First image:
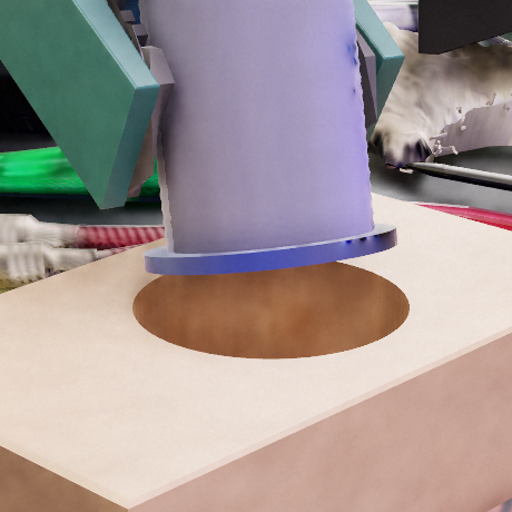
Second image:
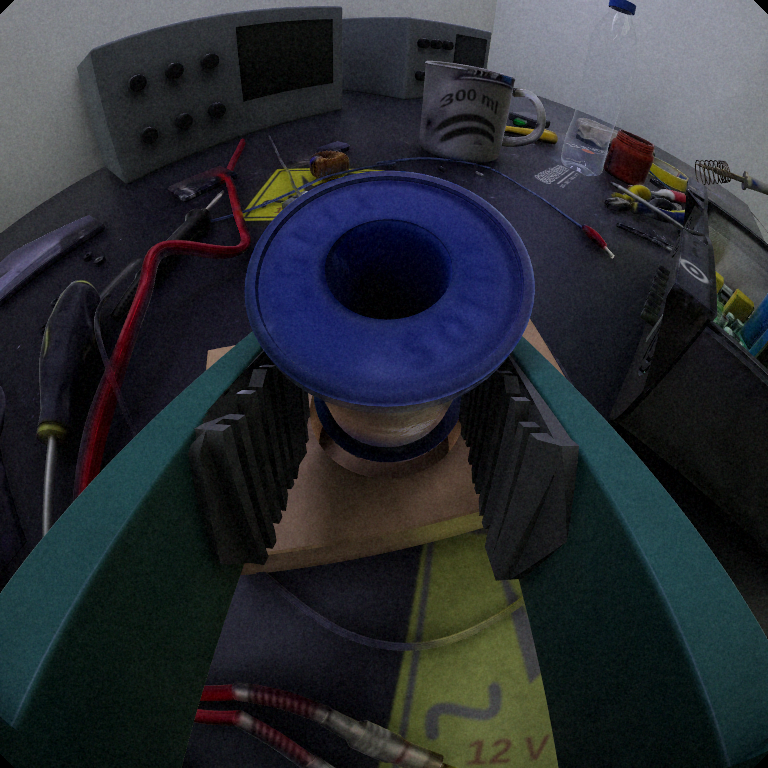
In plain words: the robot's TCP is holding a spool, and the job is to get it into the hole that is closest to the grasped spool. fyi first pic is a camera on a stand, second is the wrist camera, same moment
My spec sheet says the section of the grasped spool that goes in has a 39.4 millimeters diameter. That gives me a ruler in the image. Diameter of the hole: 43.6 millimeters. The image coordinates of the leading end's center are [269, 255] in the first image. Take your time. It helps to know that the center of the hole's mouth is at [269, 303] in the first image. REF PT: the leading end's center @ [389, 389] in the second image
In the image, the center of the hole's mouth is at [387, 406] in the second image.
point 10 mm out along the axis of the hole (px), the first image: [270, 243]
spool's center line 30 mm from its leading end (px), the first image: [251, 60]
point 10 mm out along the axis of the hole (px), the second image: [388, 385]
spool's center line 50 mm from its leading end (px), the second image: [387, 270]
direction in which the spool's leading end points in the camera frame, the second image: [0.02, 0.34, 0.94]
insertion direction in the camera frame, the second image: [-0.04, 0.58, 0.81]
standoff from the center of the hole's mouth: 8.1 mm
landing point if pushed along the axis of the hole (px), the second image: [387, 405]
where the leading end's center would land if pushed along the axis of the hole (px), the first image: [269, 303]
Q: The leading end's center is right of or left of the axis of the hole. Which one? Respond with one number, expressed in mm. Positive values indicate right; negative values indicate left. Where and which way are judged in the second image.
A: 0.1
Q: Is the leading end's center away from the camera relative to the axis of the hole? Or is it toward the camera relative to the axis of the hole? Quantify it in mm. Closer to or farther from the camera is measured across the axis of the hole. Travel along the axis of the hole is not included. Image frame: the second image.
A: away, 0.1 mm
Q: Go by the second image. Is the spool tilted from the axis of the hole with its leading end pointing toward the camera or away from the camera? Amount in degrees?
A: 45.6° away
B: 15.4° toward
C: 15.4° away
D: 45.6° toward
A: C
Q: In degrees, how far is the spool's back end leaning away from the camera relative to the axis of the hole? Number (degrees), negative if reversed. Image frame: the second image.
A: -15.4
